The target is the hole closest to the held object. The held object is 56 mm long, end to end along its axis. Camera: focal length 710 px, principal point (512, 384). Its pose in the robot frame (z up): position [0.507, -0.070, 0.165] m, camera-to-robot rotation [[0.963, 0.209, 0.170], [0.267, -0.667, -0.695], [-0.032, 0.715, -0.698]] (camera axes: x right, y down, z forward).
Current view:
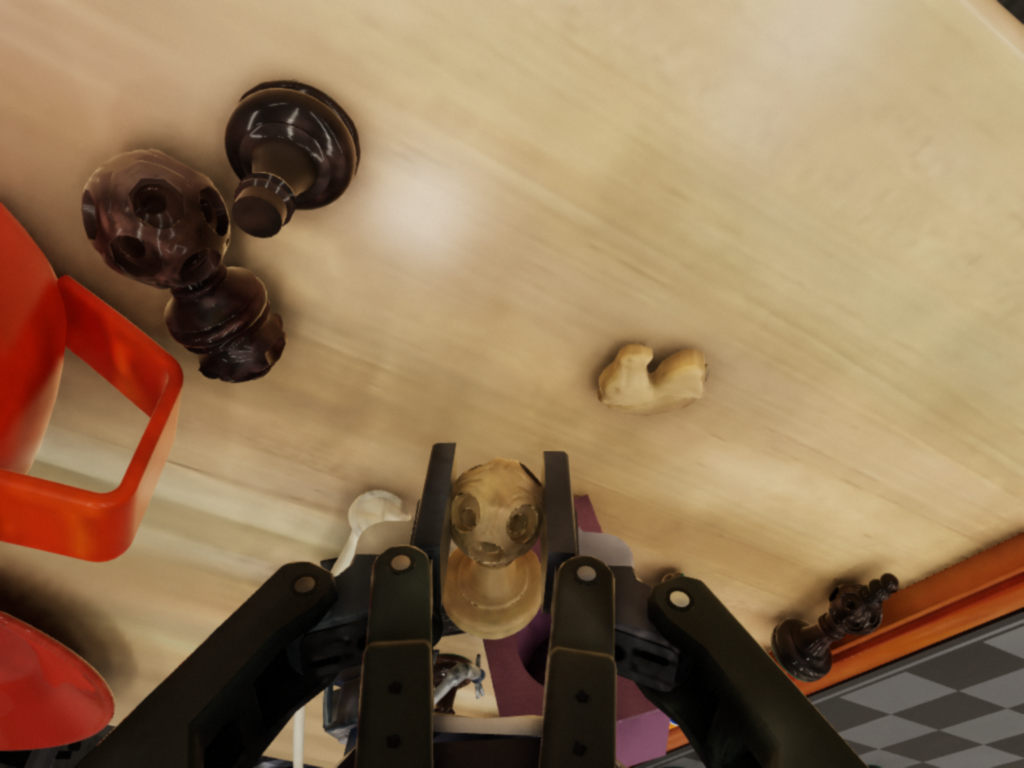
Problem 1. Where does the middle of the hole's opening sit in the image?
(568, 639)

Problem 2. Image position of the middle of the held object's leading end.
(492, 591)

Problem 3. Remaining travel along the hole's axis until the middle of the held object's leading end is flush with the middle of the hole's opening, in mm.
36.1 mm

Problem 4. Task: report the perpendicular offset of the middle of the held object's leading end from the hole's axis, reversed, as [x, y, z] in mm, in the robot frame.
[19.2, 7.7, -1.3]

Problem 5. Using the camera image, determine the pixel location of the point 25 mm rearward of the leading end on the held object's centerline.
(495, 548)

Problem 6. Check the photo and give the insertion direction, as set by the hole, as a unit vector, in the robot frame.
[0.37, -0.93, 0.00]

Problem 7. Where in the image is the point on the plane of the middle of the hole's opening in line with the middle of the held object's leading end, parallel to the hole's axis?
(506, 644)

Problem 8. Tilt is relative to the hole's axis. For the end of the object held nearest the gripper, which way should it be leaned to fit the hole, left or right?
left

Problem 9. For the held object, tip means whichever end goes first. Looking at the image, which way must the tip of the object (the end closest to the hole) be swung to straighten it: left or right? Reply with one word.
right

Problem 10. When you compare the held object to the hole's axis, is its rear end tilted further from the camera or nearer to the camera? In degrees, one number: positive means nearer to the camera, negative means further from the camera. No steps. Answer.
3

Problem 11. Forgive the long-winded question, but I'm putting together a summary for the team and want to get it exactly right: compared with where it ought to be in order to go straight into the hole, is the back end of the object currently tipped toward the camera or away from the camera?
Toward

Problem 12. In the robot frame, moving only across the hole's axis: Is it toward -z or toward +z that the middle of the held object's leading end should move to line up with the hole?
-z
